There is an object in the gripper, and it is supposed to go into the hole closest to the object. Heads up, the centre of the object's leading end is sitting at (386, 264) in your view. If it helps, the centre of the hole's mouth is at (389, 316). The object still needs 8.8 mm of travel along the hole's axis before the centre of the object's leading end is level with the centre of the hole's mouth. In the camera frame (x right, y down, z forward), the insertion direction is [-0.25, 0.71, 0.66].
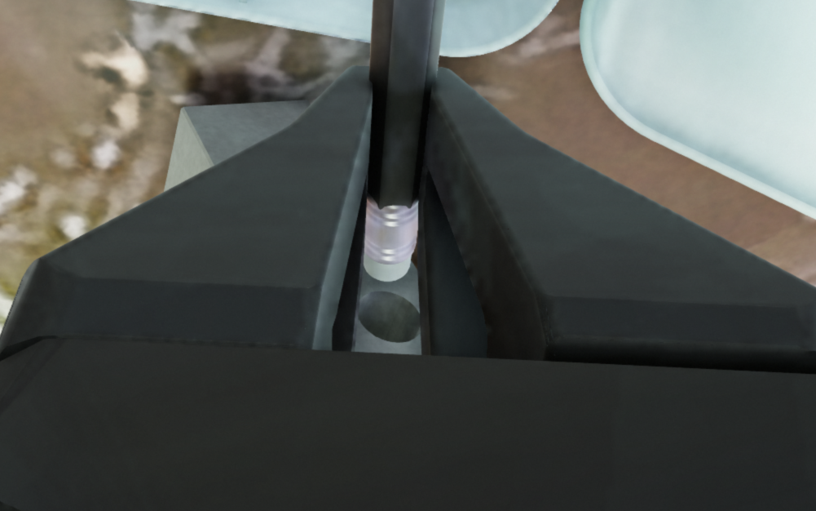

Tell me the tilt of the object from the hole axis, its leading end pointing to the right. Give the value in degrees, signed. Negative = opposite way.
10
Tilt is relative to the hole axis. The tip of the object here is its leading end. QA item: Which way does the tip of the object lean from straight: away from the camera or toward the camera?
The tip leans 15° away from the camera.
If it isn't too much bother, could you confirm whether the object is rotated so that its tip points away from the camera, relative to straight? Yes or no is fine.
Yes
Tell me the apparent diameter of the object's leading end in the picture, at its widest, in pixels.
47 px
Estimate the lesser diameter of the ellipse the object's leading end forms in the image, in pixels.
38 px
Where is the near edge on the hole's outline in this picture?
(380, 338)
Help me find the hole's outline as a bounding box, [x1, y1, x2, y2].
[356, 291, 422, 342]
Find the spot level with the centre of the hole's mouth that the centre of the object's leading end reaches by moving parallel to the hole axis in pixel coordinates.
(369, 304)
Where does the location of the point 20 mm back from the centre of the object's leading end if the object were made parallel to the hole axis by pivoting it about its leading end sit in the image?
(429, 161)
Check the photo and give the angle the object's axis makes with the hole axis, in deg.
18 deg
